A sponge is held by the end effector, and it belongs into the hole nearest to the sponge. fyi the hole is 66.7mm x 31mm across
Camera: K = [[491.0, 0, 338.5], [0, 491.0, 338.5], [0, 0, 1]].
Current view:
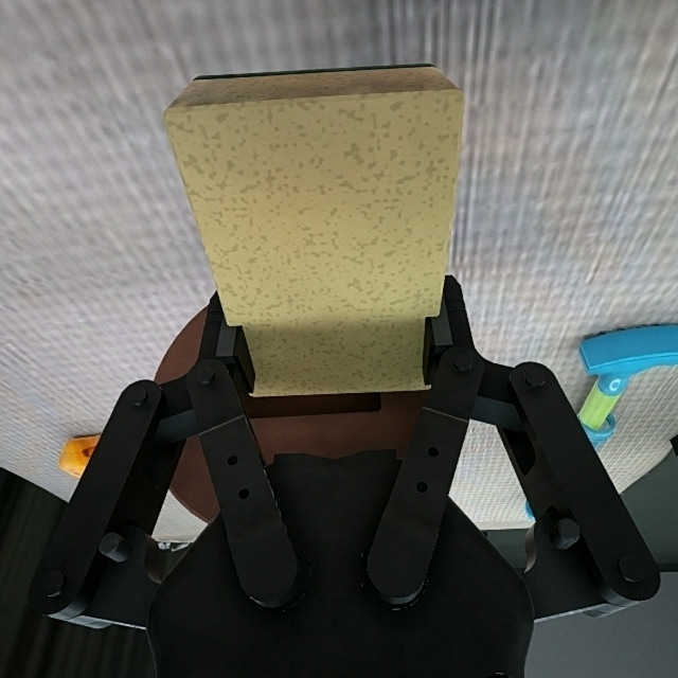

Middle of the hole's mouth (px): [293, 379]
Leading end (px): [339, 364]
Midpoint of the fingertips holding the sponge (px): [335, 288]
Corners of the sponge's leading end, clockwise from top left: [259, 340], [421, 333], [431, 391], [248, 398]
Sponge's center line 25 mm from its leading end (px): [334, 313]
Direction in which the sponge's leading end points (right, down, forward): [0.07, 0.72, 0.69]
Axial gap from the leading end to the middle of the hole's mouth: 4.5 mm
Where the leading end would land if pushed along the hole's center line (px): [341, 370]
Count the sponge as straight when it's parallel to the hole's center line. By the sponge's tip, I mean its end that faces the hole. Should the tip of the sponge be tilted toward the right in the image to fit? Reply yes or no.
yes
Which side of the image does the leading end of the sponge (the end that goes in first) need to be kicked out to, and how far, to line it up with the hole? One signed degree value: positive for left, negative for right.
-8°
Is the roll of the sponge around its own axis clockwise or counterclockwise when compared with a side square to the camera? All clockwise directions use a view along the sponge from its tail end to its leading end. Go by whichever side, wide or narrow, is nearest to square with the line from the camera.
Clockwise
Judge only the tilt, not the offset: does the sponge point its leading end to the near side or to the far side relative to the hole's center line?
Near side
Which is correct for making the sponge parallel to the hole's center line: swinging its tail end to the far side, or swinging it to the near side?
Near side
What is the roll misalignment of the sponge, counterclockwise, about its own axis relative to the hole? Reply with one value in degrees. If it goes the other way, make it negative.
1
